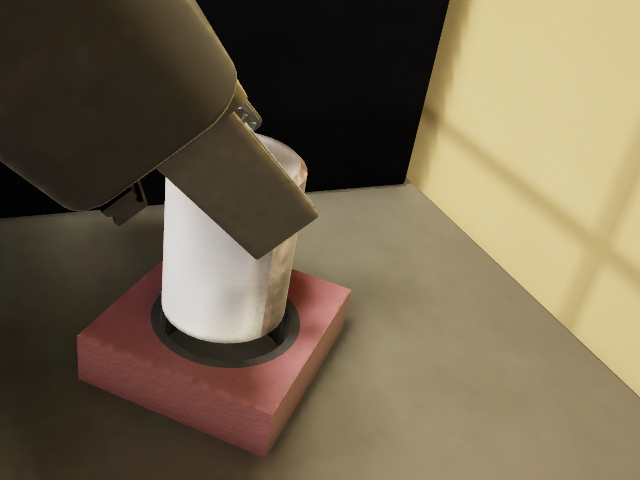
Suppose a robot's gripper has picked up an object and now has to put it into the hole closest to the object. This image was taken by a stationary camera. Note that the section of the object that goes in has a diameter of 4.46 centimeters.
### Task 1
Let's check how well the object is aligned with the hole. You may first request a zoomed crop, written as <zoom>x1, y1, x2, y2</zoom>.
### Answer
<zoom>110, 140, 360, 390</zoom>
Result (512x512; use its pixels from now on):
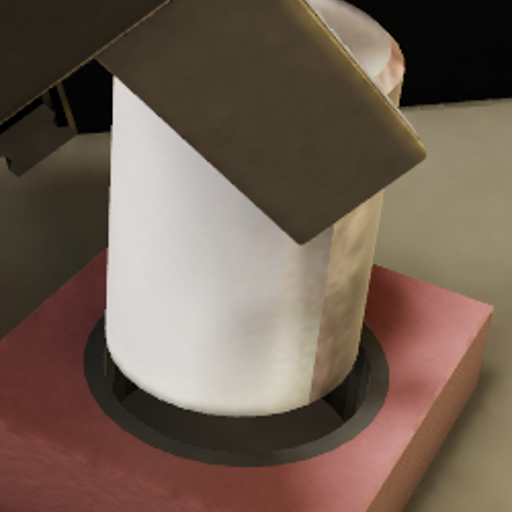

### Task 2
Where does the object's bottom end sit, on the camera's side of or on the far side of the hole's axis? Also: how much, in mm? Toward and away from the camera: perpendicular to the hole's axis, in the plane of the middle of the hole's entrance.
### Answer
5.5 mm to the far side

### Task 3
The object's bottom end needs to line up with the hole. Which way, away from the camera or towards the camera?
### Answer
Towards

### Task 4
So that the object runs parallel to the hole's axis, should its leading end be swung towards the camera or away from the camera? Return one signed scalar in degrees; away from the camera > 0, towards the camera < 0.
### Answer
0

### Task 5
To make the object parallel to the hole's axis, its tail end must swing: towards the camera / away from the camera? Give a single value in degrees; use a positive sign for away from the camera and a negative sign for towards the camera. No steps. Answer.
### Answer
0
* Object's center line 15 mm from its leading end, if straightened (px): [240, 269]
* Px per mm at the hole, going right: 5.8
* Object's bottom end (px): [233, 338]

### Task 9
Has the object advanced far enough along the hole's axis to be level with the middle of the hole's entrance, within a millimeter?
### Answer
Yes
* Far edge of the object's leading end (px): [241, 266]
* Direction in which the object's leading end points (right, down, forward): [-0.15, 0.84, 0.52]
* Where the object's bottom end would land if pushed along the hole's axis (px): [232, 341]
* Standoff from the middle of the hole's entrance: 0.8 mm
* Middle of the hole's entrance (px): [239, 361]
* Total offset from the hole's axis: 5.7 mm
